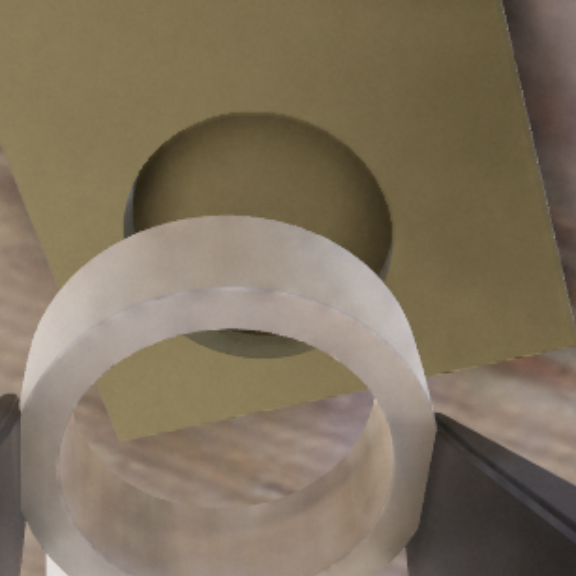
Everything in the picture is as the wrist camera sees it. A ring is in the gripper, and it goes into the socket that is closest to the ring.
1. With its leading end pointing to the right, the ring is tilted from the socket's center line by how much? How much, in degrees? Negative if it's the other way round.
-9
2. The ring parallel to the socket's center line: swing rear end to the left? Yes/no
yes
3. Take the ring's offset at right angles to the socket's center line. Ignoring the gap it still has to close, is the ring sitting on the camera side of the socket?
Yes
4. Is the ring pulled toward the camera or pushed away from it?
pulled
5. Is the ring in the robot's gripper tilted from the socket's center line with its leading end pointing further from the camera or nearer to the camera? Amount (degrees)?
nearer, 2°
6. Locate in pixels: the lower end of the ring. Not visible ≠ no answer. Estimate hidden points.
(223, 387)
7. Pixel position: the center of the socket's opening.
(256, 240)
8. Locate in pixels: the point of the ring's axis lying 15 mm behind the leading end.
(227, 472)
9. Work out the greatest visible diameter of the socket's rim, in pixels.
271 px
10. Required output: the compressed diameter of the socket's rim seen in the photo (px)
244 px
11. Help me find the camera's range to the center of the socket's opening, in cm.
24.2 cm
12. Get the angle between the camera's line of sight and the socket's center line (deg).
25°
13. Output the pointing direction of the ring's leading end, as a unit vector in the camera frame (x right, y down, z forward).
[-0.04, -0.52, 0.85]
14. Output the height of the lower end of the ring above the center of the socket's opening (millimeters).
90.8 mm
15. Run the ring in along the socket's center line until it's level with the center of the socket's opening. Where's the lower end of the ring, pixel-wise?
(291, 111)
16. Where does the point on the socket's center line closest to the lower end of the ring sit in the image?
(176, 560)
